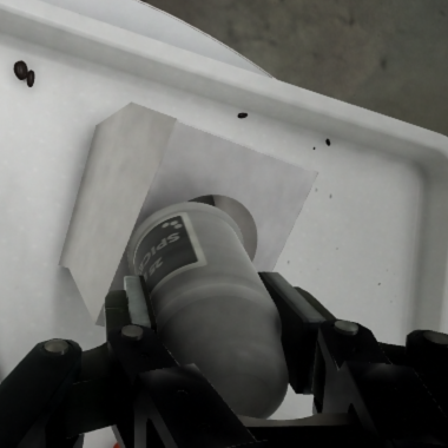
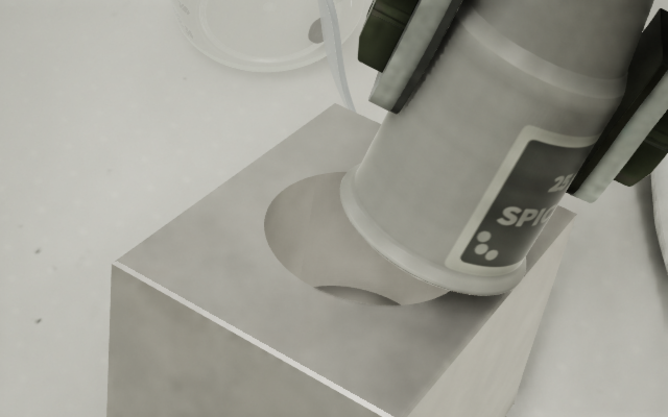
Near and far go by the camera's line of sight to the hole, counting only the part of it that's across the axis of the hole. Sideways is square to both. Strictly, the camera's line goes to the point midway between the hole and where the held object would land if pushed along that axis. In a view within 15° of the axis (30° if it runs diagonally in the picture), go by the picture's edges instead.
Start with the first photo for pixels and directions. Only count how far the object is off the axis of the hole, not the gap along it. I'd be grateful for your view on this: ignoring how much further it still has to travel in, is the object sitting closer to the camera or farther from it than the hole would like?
closer

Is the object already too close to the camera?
Yes

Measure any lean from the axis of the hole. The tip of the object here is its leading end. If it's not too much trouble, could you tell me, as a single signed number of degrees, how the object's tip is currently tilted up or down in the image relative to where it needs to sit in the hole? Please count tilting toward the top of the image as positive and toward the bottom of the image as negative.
+14°

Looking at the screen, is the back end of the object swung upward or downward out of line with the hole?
downward

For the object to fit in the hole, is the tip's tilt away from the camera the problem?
Yes
